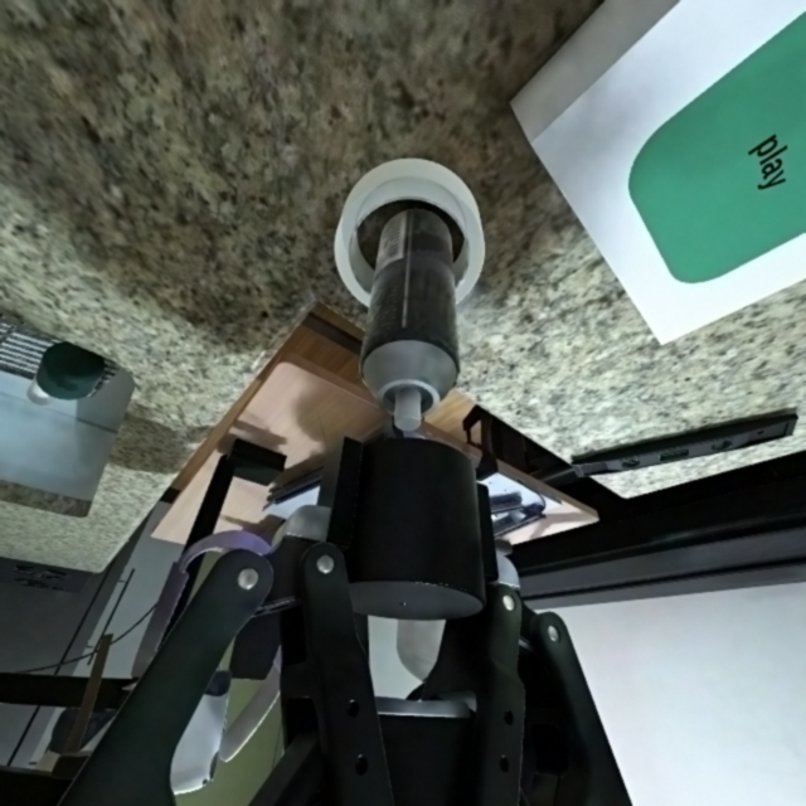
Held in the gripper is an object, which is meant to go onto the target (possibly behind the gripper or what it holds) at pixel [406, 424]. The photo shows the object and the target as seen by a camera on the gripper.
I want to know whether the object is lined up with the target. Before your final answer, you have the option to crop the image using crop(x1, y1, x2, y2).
crop(340, 370, 570, 600)
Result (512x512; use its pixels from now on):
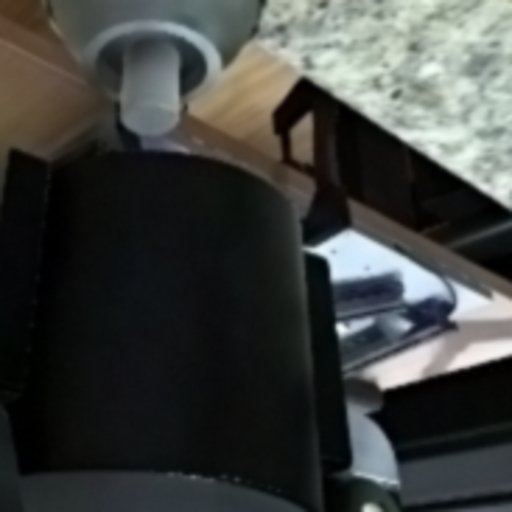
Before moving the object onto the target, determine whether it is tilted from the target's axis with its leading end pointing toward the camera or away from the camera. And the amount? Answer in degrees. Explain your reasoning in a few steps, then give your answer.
Leading end at [156, 232]
30 mm back along its center line: [147, 403]
If it were straight, that would be at [149, 406]
The difference has a component of 3.1 px toward the camera
At about 1.88 px/mm, that's 3.1 / 1.88 = 1.6 mm
Its tail end leans asin(1.6 / 30) = 3° that way, so its leading end points away from the camera
Final answer: Away, 3 deg
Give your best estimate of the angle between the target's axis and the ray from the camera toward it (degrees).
55 deg
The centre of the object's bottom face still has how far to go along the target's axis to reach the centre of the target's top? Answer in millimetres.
25.9 mm
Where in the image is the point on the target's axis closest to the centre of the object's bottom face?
[143, 238]
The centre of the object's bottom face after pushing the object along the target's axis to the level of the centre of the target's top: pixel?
[160, 114]
